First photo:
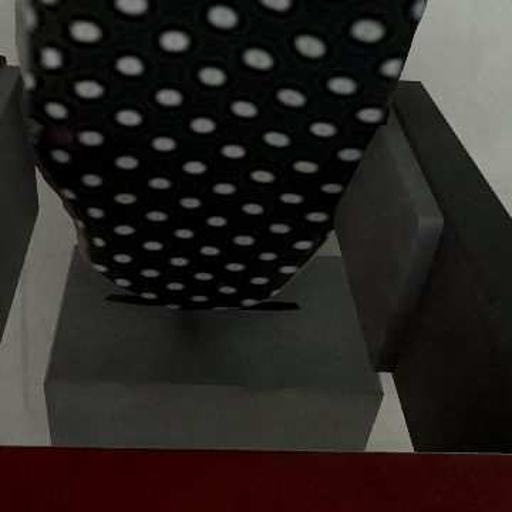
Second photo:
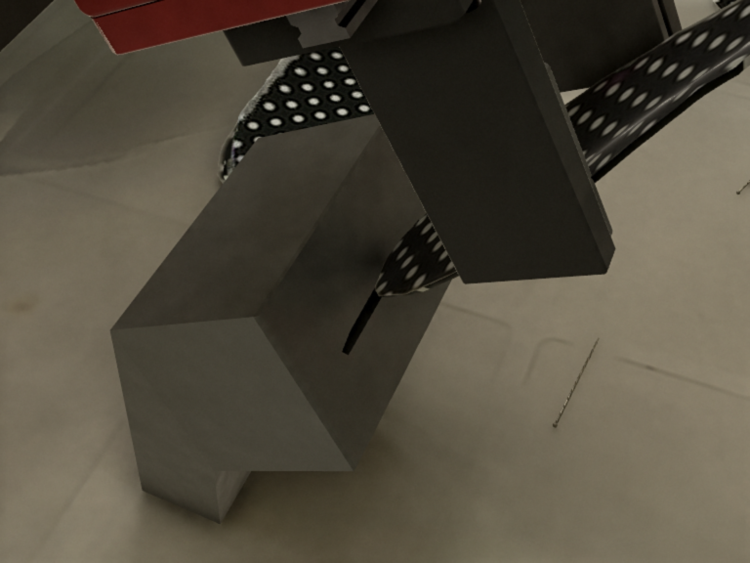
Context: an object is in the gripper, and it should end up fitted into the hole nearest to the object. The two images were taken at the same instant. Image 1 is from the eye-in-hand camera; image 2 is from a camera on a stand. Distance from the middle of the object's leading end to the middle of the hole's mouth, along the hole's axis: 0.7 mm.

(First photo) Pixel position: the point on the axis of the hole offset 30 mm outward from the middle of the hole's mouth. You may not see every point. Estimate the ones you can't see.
(212, 202)
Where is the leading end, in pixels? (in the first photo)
(192, 308)
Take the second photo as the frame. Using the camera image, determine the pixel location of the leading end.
(385, 266)
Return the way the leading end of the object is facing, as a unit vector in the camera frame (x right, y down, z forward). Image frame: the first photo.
[-0.07, 0.46, 0.89]
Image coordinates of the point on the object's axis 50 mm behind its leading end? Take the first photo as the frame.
(201, 196)
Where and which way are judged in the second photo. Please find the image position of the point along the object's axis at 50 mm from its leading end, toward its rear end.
(536, 170)
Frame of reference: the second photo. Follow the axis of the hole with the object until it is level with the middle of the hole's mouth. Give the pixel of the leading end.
(382, 266)
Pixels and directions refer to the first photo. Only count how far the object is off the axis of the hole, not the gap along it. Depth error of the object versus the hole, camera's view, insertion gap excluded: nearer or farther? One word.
nearer
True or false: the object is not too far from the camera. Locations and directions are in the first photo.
True
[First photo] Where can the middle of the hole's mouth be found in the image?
(203, 303)
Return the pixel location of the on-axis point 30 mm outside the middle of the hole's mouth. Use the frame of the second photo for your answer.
(497, 271)
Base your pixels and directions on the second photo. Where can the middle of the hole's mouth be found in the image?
(383, 283)
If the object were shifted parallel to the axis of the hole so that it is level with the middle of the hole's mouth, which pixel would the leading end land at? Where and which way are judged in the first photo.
(192, 310)
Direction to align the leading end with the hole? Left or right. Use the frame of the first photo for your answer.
right
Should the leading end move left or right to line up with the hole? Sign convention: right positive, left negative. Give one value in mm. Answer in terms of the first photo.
3
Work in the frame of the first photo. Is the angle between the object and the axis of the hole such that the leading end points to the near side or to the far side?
far side
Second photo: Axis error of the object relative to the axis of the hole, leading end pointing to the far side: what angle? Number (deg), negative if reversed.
13.6
